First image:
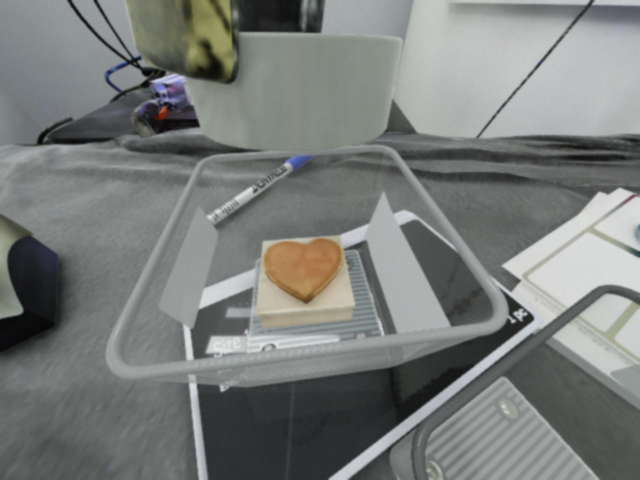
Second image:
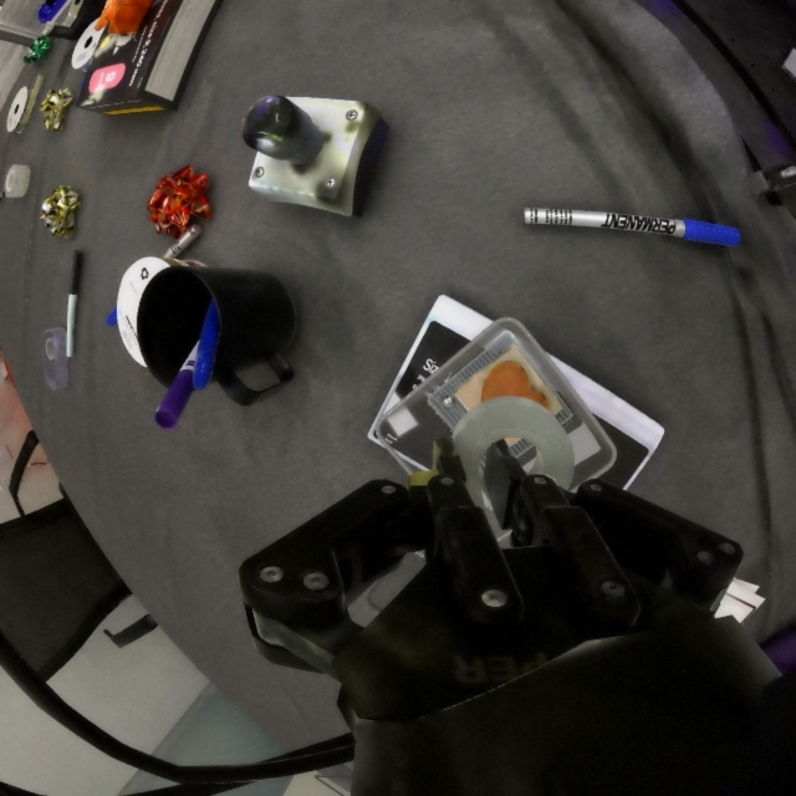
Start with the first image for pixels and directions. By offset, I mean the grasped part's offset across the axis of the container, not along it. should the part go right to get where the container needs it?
yes

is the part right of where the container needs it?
no

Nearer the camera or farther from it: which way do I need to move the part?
Nearer the camera.

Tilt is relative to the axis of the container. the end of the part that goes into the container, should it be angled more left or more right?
right

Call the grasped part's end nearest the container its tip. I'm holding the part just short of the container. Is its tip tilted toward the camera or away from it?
Toward the camera.

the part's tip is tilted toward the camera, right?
yes
